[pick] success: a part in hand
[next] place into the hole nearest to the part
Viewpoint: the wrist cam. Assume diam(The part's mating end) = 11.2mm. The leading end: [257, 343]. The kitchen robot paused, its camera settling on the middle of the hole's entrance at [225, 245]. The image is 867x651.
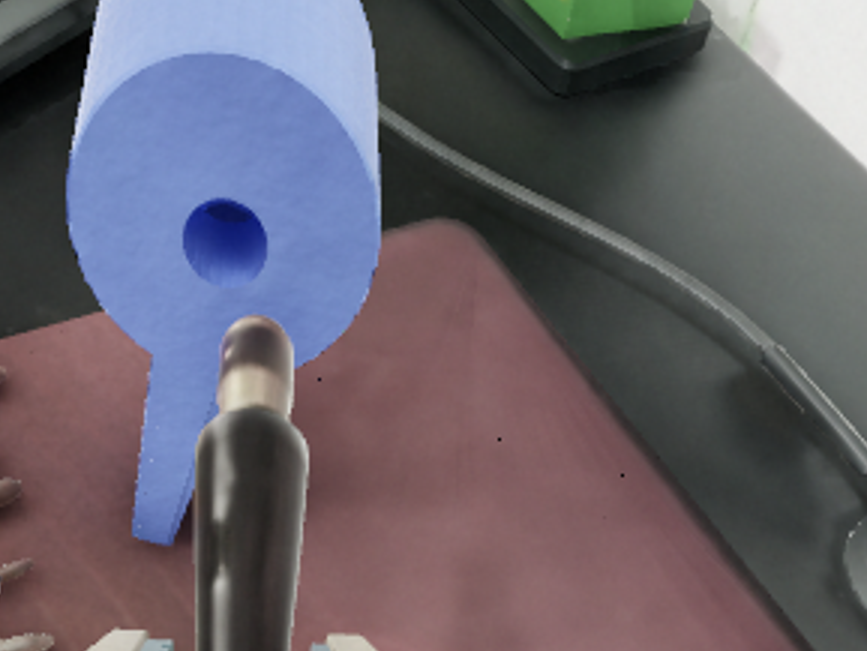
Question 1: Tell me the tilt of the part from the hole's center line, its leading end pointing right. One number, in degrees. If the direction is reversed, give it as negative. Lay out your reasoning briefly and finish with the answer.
Leading end at [257, 343]
50 mm back along its center line: [241, 609]
If it were straight, that would be at [245, 615]
The difference has a component of 4.1 px left
At about 7.65 px/mm, that's 4.1 / 7.65 = 0.5 mm
Its back end leans asin(0.5 / 50) = 1° that way, so its leading end points right
Final answer: 1

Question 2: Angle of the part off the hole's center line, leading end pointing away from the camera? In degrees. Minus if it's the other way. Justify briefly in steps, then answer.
Leading end at [257, 343]
50 mm back along its center line: [241, 609]
If it were straight, that would be at [245, 615]
The difference has a component of 5.7 px closer to the camera
At about 4.68 px/mm, that's 5.7 / 4.68 = 1.2 mm
Its back end leans asin(1.2 / 50) = 1° that way, so its leading end points farther from the camera
Final answer: 1

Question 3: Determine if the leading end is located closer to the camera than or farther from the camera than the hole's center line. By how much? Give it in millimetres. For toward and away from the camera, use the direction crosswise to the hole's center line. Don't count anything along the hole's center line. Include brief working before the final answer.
Leading end at [257, 343], hole at [225, 245]
Gap along the axis ≈ 24.3 mm
Pushed straight in, it lands at [262, 238]
Its miss has a component of 12.6 px closer to the camera
Scale that way ≈ 6.32 px/mm
Offset = 12.6 / 6.32 = 2.0 mm
Final answer: Closer, 2.0 mm

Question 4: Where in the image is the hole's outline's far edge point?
[223, 287]

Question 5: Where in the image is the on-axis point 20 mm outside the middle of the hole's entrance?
[219, 331]
